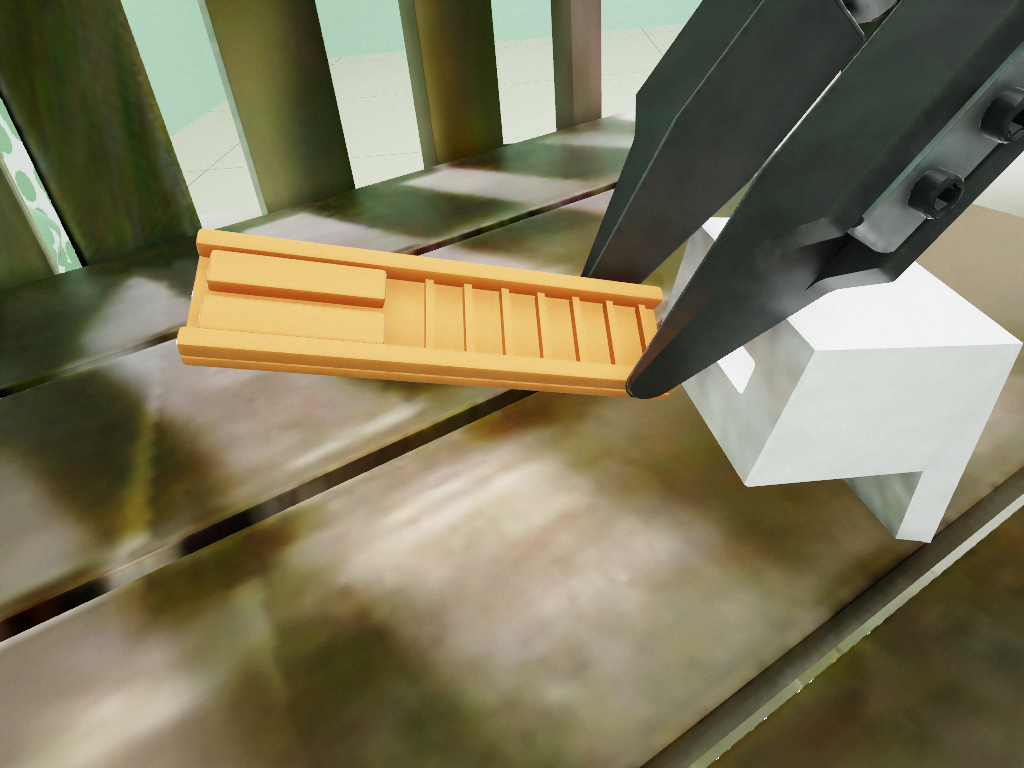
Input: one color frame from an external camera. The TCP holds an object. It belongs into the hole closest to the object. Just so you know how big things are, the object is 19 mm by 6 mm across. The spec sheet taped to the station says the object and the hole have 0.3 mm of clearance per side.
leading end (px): [663, 342]
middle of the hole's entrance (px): [721, 343]
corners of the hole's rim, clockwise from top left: [702, 295], [756, 363], [741, 395], [691, 325]
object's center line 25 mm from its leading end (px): [520, 328]
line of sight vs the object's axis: 61 degrees
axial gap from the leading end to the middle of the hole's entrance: 10.7 mm
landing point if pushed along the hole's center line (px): [720, 341]
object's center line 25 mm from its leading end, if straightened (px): [518, 347]

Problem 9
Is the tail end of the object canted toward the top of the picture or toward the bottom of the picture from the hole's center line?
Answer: up

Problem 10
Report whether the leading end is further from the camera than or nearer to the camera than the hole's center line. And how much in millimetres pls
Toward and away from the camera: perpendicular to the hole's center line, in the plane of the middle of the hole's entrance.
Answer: 0.2 mm further

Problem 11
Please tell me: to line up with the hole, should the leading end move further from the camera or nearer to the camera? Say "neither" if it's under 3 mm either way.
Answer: neither

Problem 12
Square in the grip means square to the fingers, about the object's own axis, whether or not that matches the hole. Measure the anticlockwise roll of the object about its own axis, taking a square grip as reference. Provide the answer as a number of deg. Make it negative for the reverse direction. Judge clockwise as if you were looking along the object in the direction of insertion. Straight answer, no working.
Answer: -25

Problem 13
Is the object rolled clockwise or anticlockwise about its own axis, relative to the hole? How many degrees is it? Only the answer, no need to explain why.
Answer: 23 degrees clockwise

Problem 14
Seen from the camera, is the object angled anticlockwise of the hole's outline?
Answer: No

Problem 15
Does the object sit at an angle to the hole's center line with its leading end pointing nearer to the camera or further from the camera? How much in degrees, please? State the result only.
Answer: 2 degrees further

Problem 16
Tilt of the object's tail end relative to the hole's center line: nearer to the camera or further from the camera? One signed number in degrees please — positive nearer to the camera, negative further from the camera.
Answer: 2
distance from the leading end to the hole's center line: 0.4 mm
